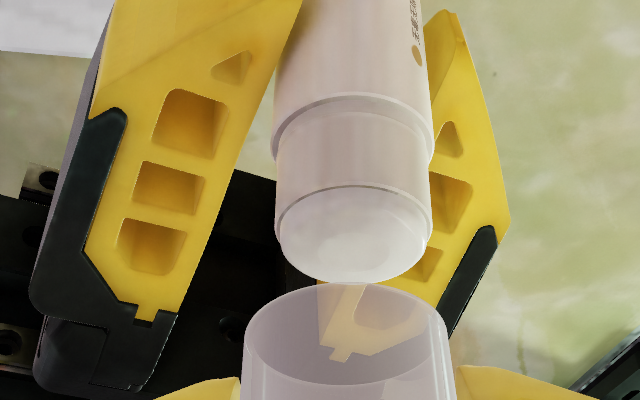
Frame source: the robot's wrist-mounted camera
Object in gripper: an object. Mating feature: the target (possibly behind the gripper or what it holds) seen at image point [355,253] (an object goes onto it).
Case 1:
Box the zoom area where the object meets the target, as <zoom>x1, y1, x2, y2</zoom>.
<zoom>190, 100, 490, 400</zoom>
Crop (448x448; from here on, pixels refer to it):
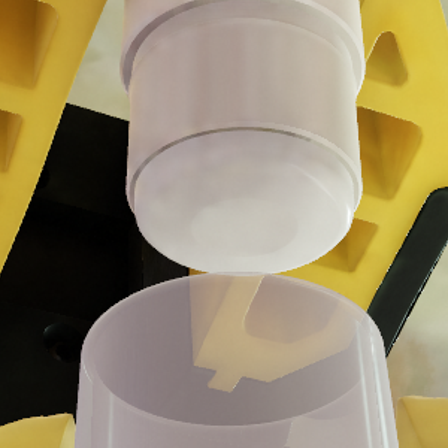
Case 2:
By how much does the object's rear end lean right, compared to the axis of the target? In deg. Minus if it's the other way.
0
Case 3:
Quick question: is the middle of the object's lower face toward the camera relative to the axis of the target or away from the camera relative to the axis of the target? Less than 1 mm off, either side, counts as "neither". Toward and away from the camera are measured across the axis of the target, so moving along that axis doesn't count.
Toward
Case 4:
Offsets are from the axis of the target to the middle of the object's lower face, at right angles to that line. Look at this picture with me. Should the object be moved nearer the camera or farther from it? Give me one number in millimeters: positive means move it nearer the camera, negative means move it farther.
-1.9 mm
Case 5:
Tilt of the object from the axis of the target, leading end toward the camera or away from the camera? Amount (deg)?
Away, 5°
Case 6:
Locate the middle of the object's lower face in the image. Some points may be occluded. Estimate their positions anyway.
(232,357)
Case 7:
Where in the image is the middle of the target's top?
(246,228)
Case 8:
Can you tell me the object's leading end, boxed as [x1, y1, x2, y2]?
[81, 268, 382, 429]
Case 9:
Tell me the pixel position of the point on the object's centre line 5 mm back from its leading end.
(234,410)
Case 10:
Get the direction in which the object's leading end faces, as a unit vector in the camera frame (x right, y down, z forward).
[-0.01, -0.75, 0.66]
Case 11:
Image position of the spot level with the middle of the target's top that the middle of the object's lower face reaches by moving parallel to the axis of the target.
(228,217)
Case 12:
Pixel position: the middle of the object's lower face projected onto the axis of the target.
(251,366)
